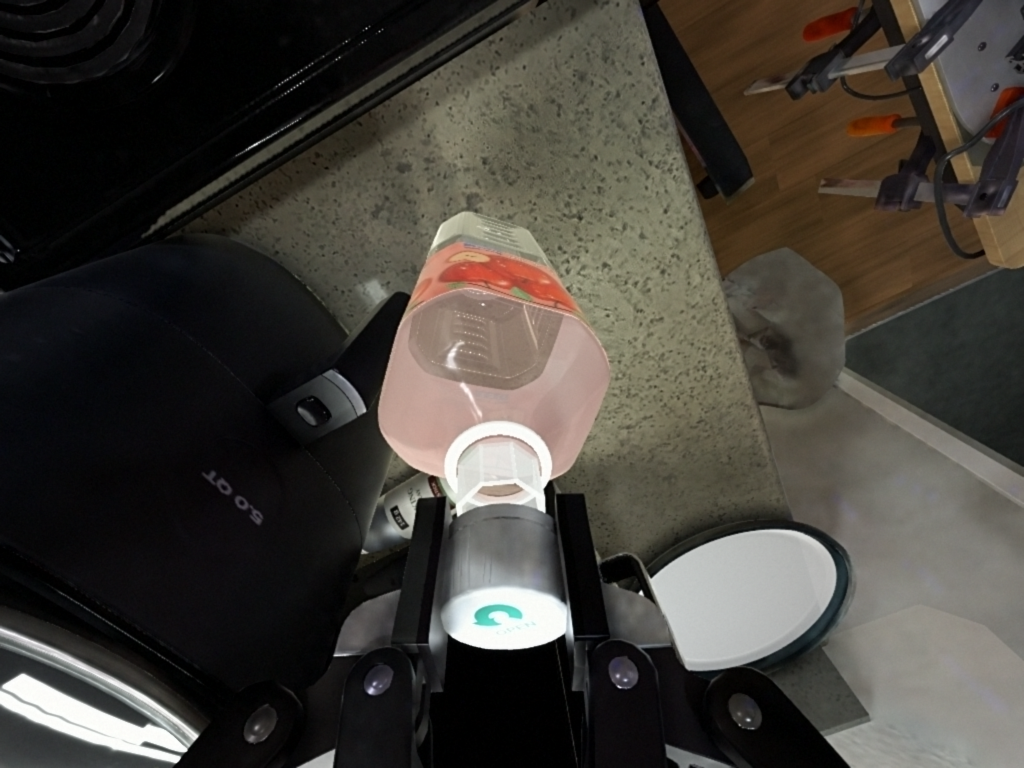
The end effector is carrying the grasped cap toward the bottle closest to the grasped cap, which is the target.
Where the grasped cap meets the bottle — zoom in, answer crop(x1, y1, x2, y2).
crop(380, 430, 620, 670)
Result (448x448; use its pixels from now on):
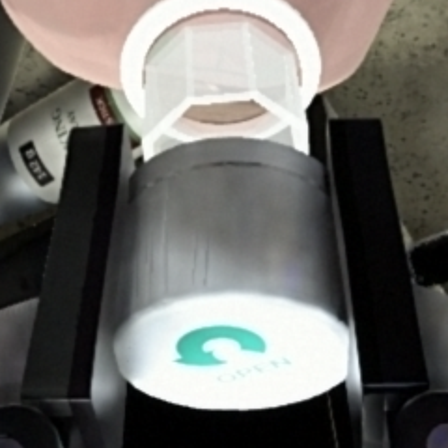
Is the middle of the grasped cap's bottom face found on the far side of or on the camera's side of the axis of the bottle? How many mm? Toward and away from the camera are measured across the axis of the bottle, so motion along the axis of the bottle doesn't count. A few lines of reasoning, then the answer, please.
Leading end at (232, 206), bottle at (227, 159)
Gap along the axis ≈ 5.2 mm
Pushed straight on, it lands at (230, 179)
Its miss has a component of 20.1 px away from the camera
Scale that way ≈ 5.23 px/mm
Offset = 20.1 / 5.23 = 3.8 mm
Final answer: 3.8 mm to the far side
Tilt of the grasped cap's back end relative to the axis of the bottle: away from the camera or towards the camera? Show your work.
Leading end at (232, 206)
20 mm back along its center line: (232, 351)
If it were straight, that would be at (243, 332)
The difference has a component of 20.3 px away from the camera
At about 5.52 px/mm, that's 20.3 / 5.52 = 3.7 mm
Its back end leans asin(3.7 / 20) = 11° that way, so its leading end points towards the camera
Final answer: Away
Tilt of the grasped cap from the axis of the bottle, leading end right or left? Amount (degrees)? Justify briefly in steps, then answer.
Leading end at (232, 206)
20 mm back along its center line: (232, 351)
If it were straight, that would be at (243, 332)
The difference has a component of 12.7 px left
At about 8.3 px/mm, that's 12.7 / 8.3 = 1.5 mm
Its back end leans asin(1.5 / 20) = 4° that way, so its leading end points right
Final answer: 4° right
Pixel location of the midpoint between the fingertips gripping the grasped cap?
(230, 165)
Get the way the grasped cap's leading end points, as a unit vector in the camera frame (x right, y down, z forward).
[-0.01, -0.61, 0.79]
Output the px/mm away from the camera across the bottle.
5.3
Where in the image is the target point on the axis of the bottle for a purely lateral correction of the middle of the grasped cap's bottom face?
(229, 186)
